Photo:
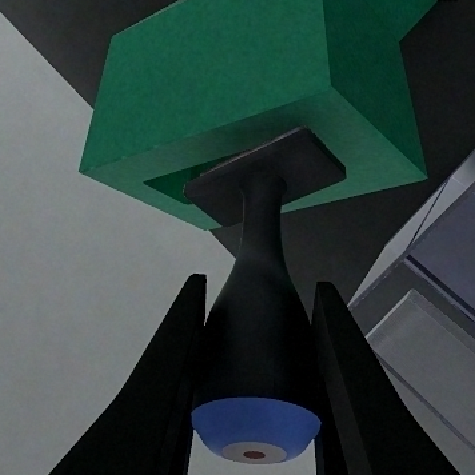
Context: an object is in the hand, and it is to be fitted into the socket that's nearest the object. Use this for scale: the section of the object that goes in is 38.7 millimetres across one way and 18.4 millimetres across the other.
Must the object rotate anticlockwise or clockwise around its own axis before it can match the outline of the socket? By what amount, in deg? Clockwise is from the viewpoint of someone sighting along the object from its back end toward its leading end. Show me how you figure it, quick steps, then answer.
Across its leading end, its midline runs from (214, 182) to (318, 134)
Matched to the socket, that would run from (212, 180) to (319, 136)
So it's rolled about 3° anticlockwise
Answer: clockwise, 3°
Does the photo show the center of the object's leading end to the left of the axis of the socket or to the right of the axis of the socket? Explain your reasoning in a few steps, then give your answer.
Leading end at (263, 159), socket at (217, 179)
Gap along the axis ≈ 5.6 mm
Pushed straight in, it lands at (263, 139)
Its miss has a component of 44.7 px to the right
Scale that way ≈ 3.47 px/mm
Offset = 44.7 / 3.47 = 12.9 mm
Answer: right
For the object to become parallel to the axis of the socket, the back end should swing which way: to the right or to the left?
right
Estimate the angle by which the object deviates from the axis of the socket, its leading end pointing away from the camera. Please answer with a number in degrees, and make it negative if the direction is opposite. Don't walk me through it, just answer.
14
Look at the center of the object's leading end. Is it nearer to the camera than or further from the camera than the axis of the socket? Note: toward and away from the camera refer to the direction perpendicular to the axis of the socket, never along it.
nearer
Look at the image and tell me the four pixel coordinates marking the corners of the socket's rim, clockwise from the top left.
(140, 182), (253, 147), (296, 176), (187, 205)
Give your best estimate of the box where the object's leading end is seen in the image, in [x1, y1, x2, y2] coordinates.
[199, 120, 331, 194]
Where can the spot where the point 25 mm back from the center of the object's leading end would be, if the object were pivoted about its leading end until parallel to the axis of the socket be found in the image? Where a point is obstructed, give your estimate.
(263, 262)
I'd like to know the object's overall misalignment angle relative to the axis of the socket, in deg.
14°
